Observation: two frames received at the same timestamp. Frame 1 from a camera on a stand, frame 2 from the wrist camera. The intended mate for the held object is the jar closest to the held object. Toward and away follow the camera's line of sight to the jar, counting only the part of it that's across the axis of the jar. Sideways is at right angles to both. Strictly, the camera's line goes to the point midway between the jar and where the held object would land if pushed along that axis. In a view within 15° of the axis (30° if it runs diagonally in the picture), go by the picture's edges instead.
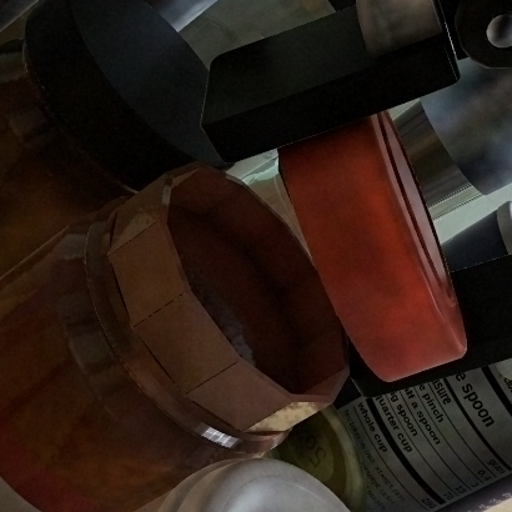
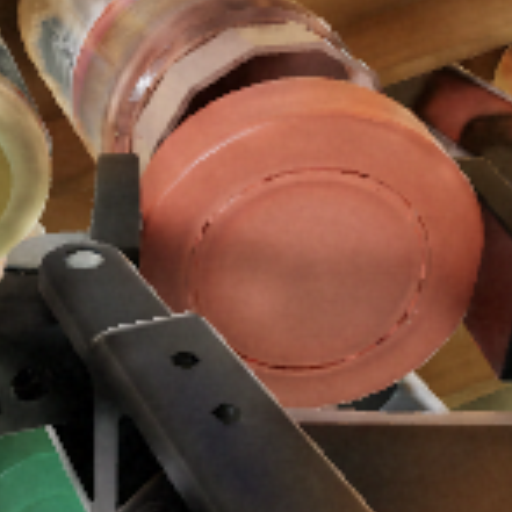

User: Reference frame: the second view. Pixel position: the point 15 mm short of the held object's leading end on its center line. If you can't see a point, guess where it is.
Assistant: (307, 278)

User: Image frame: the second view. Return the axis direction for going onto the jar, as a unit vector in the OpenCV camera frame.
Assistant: [-0.27, -0.46, 0.85]

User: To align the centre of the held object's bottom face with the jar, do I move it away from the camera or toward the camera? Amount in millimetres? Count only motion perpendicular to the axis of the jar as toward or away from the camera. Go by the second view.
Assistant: Toward, 1.0 mm

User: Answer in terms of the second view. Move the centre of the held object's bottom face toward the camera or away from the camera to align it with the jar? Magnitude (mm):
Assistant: Toward, 1.0 mm

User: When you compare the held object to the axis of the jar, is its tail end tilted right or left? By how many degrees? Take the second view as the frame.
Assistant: Left, 11 deg

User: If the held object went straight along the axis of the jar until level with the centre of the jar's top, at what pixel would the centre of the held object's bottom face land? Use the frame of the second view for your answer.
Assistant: (257, 192)

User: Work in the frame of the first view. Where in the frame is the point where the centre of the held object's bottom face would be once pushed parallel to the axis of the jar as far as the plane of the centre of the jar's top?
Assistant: (276, 274)

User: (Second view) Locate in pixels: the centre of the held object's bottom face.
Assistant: (290, 230)

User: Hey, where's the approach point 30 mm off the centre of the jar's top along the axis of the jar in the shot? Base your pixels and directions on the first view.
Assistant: (404, 189)

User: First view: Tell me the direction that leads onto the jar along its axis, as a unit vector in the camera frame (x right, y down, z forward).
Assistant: [-0.82, 0.50, 0.28]

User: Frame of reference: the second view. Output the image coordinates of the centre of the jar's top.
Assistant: (274, 170)

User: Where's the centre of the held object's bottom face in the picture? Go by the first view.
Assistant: (338, 234)

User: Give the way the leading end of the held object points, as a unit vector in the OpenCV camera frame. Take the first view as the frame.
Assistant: [-0.93, 0.34, 0.11]

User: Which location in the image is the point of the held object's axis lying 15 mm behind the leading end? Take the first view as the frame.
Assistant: (417, 204)

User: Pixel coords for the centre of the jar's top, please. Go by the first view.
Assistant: (265, 280)

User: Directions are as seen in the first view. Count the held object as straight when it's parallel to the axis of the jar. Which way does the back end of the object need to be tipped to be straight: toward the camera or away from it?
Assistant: The back end needs to be tipped toward the camera.

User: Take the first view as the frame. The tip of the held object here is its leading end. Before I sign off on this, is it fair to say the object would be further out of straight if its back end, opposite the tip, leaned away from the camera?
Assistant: Yes
